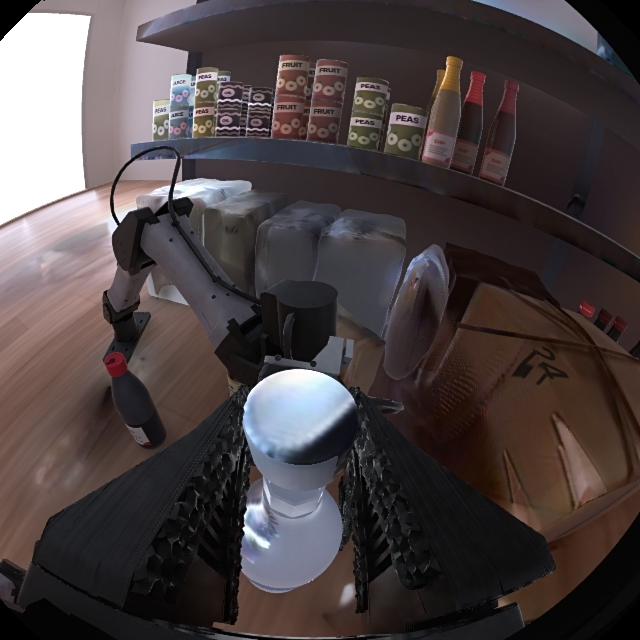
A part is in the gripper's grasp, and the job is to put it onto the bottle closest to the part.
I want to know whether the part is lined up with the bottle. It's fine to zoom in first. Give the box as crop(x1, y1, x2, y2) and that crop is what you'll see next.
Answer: crop(210, 370, 420, 580)
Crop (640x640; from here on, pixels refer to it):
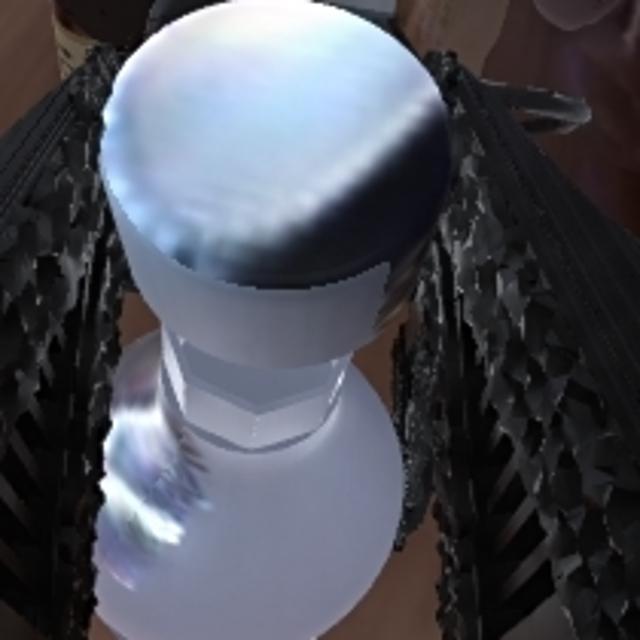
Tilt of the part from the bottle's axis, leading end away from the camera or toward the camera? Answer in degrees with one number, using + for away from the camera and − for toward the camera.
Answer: 2
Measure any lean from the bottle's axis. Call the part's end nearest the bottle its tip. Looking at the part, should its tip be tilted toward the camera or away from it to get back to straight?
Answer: toward
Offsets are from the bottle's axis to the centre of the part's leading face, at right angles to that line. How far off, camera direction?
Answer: 3.2 mm too close to the camera.
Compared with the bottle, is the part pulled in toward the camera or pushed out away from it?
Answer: Pulled in
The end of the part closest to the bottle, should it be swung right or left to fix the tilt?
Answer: It should be swung left.
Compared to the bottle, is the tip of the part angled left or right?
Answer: Right.
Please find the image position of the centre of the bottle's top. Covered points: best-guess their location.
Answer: [259, 321]
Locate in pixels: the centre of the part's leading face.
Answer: [274, 231]
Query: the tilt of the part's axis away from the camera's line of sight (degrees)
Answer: 28
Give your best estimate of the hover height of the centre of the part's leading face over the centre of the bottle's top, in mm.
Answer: 34.0
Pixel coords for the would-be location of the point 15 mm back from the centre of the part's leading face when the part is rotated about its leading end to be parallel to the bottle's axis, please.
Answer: [284, 161]
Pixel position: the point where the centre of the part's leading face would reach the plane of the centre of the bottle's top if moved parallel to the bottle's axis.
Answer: [258, 340]
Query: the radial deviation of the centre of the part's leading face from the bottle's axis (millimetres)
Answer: 3.3
